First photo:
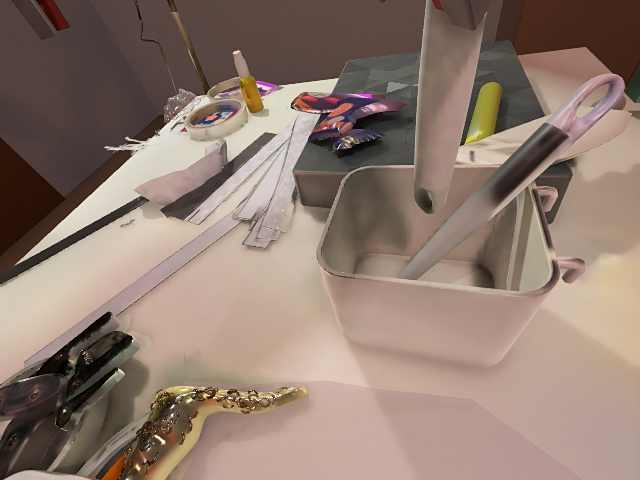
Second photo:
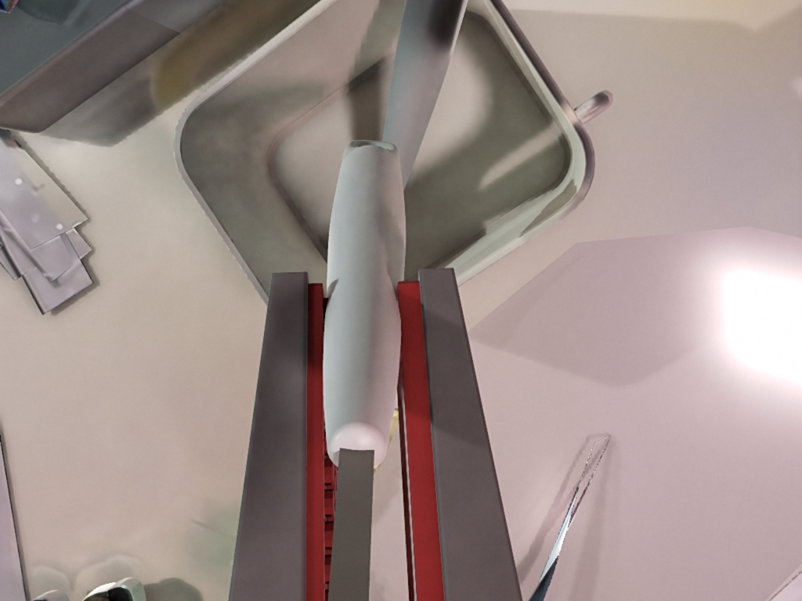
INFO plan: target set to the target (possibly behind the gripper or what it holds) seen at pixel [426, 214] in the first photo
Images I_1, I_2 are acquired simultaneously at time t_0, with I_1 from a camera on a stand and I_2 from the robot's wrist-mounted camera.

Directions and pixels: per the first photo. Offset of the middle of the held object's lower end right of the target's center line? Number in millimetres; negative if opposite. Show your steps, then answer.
Leading end at (428, 208), target at (426, 214)
Gap along the axis ≈ 3.0 mm
Pushed straight in, it lands at (427, 213)
Its miss has a component of 0.9 px right
Scale that way ≈ 2.32 px/mm
Offset = 0.9 / 2.32 = 0.4 mm
Answer: 0.4
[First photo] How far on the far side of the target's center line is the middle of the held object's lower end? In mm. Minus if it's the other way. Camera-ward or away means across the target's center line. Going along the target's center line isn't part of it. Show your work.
Leading end at (428, 208), target at (426, 214)
Gap along the axis ≈ 3.0 mm
Pushed straight in, it lands at (427, 213)
Its miss has a component of 1.6 px farther from the camera
Scale that way ≈ 1.51 px/mm
Offset = 1.6 / 1.51 = 1.1 mm
Answer: 1.1
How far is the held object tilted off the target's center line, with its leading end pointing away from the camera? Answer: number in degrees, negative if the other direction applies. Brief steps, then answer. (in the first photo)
If it were straight, the held object would be seen about 48° from end-on
It's seen about 31° from end-on
Its tail end leans 48 - 31 = 17° closer to the camera, so its leading end points farther from the camera
Answer: 17
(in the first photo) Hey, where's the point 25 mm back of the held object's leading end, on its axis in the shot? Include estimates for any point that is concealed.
(432, 174)
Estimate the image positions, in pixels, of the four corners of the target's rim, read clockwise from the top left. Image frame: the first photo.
(349, 167), (525, 166), (561, 296), (314, 269)
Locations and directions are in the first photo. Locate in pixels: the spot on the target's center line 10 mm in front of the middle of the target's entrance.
(428, 197)
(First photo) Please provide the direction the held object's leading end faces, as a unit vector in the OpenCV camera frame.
[0.25, 0.42, 0.87]
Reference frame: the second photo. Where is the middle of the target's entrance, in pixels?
(375, 156)
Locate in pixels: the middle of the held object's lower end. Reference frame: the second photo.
(371, 151)
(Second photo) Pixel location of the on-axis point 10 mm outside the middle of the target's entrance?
(367, 155)
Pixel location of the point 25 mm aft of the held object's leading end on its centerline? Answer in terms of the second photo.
(370, 176)
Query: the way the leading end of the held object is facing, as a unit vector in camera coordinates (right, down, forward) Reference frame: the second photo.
[-0.02, -0.38, 0.93]
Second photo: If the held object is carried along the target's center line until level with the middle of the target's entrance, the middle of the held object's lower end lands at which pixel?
(374, 151)
